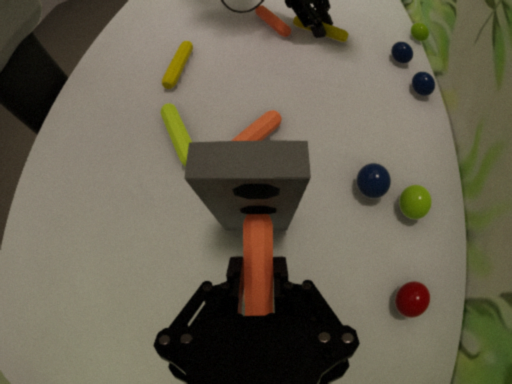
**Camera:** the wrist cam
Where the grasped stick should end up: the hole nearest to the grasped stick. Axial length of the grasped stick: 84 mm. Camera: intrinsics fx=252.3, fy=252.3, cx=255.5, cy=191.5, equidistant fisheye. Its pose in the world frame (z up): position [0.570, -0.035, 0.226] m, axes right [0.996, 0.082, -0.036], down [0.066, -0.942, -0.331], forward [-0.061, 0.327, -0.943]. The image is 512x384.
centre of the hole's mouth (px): (258, 210)
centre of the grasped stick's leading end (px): (257, 214)
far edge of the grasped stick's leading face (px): (257, 214)
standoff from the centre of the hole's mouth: 2 mm
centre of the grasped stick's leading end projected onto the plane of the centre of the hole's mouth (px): (257, 211)
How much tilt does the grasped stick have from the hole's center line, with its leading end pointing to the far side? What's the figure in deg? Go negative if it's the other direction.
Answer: -14.4
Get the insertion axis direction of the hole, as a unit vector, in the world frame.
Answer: [-0.07, 1.00, 0.00]
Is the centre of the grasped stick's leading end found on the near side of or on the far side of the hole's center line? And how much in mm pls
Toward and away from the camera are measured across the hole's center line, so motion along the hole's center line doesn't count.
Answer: Unclear from this view: probably between 0 mm and 11 mm to the far side. A closer look or another angle would help.
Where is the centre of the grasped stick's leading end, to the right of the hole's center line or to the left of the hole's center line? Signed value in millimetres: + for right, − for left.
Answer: 0
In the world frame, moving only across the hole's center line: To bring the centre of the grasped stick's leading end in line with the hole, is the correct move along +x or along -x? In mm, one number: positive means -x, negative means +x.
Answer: 0
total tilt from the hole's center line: 14.4°
